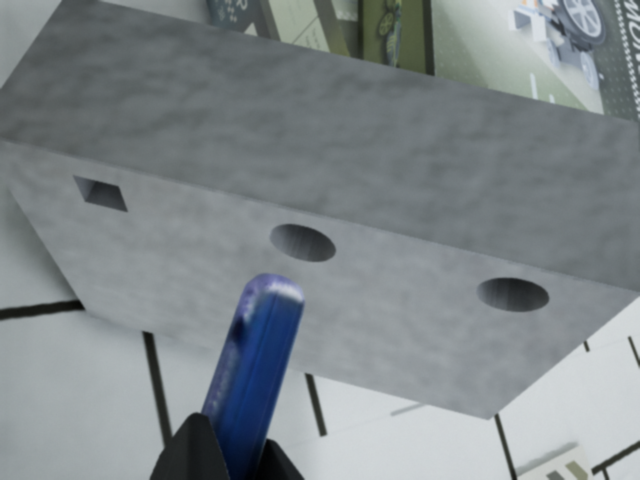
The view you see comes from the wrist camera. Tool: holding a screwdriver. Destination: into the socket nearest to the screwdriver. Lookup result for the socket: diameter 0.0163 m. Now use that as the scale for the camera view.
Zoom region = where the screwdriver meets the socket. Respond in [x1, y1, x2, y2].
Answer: [170, 120, 530, 480]
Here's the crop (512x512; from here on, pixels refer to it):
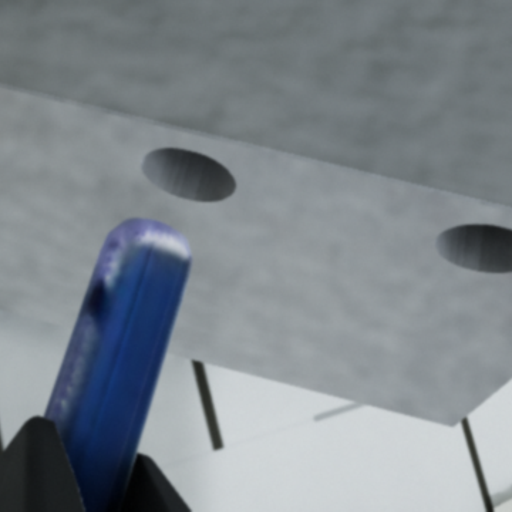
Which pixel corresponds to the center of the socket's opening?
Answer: [188, 176]
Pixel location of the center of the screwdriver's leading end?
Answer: [156, 226]
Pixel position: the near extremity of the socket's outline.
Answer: [195, 152]
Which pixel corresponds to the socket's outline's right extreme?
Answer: [235, 190]
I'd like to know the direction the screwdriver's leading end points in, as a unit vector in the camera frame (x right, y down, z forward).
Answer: [0.26, -0.87, 0.42]
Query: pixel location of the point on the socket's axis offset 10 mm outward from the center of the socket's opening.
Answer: [172, 228]
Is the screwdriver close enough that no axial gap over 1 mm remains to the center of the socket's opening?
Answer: no
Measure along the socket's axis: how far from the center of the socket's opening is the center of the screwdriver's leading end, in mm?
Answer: 11 mm
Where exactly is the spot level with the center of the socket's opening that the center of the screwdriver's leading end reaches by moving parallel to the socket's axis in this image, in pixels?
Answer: [173, 171]
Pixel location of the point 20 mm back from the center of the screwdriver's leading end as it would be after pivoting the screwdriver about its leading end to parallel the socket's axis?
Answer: [120, 343]
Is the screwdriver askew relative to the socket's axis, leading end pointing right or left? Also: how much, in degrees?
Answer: 1° right
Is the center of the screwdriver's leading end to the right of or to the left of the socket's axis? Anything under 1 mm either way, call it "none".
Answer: left
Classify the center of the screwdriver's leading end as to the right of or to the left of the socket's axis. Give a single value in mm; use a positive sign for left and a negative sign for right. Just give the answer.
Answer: 2
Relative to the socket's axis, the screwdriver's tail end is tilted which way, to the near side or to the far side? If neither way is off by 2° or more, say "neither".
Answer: far side
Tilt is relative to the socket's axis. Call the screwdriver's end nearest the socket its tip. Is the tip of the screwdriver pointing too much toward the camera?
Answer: Yes
